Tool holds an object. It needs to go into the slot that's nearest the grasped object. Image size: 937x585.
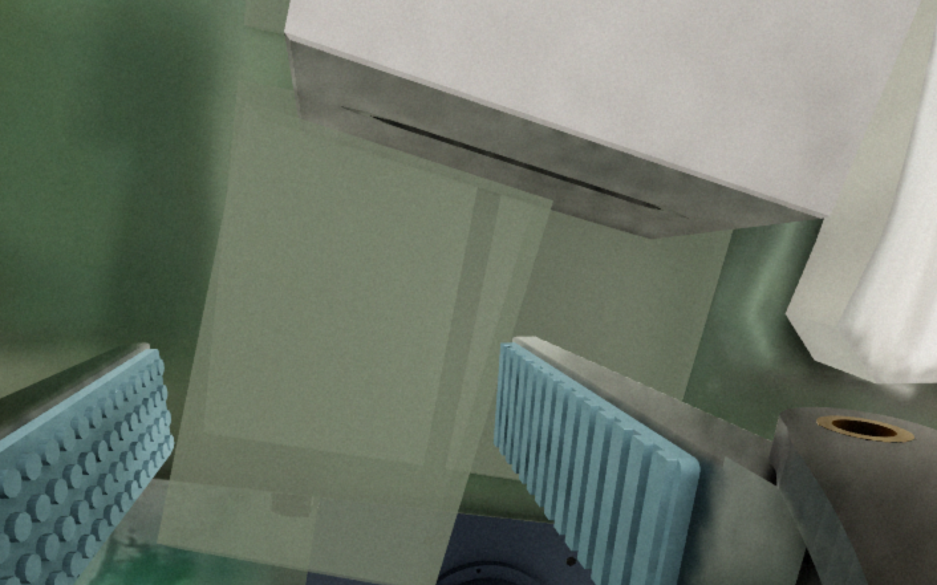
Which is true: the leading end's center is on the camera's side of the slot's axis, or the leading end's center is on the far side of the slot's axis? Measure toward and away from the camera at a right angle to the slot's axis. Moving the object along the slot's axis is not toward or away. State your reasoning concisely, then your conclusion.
Leading end at (407, 153), slot at (523, 165)
Gap along the axis ≈ 4.7 mm
Pushed straight in, it lands at (414, 128)
Its miss has a component of 8.2 px towards the camera
Scale that way ≈ 1.51 px/mm
Offset = 8.2 / 1.51 = 5.4 mm
Final answer: Camera's side
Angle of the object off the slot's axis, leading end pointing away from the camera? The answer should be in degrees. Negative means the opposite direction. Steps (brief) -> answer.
If it were straight, the object would be seen about 76° from end-on
It's seen about 75° from end-on
Its back end leans 76 - 75 = 1° towards the camera, so its leading end points away from the camera
Final answer: 1
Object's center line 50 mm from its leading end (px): (345, 396)
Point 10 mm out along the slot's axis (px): (508, 215)
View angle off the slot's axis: 75 degrees
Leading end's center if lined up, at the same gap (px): (516, 188)
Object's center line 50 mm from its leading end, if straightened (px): (345, 394)
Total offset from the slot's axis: 23.6 mm
